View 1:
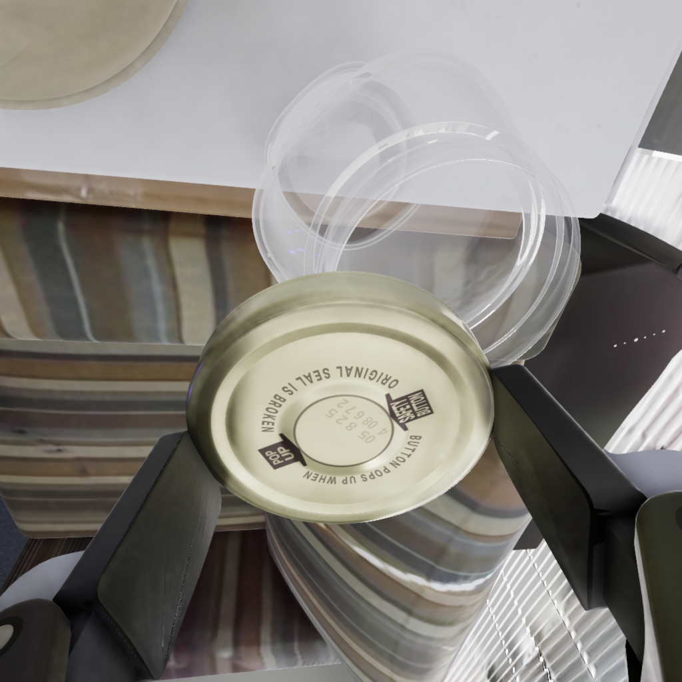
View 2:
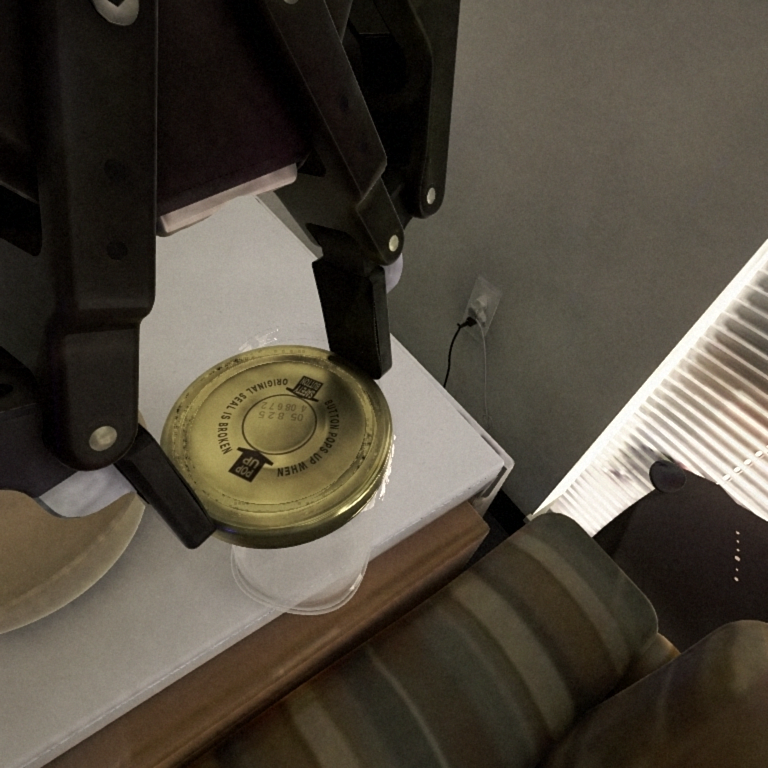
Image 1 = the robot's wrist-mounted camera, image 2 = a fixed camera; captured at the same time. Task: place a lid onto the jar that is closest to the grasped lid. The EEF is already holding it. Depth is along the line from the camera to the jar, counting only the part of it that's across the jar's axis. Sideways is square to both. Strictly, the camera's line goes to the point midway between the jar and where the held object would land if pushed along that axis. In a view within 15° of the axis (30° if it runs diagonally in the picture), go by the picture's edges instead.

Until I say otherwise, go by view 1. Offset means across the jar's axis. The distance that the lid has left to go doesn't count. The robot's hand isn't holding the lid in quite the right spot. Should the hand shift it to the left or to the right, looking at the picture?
It should shift it to the right.

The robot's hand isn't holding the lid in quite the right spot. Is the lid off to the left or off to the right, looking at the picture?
It's off to the left.

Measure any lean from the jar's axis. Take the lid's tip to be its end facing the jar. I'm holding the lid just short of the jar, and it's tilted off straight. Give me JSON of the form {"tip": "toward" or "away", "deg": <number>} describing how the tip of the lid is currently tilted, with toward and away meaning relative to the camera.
{"tip": "away", "deg": 2}

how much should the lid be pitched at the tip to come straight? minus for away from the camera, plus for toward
+2°

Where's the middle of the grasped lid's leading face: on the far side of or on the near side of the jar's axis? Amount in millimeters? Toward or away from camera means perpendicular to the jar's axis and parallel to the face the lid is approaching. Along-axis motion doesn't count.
13.8 mm to the far side

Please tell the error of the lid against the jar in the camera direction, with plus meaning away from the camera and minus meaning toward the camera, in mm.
+13.8 mm

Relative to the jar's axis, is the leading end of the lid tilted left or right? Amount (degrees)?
4° right

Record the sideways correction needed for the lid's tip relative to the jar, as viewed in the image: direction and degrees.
Left, 4°
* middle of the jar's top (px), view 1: (452, 291)
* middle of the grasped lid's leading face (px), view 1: (342, 403)
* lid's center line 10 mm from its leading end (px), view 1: (343, 434)
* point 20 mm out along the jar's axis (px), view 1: (493, 341)
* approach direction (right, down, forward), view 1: [-0.12, -0.54, 0.83]
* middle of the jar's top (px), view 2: (305, 370)
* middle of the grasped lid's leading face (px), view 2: (283, 440)
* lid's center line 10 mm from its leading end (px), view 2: (279, 422)
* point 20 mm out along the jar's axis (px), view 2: (304, 329)
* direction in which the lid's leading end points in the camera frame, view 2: [-0.06, 0.65, 0.76]
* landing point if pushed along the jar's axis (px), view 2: (284, 448)
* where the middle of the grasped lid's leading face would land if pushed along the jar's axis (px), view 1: (339, 391)
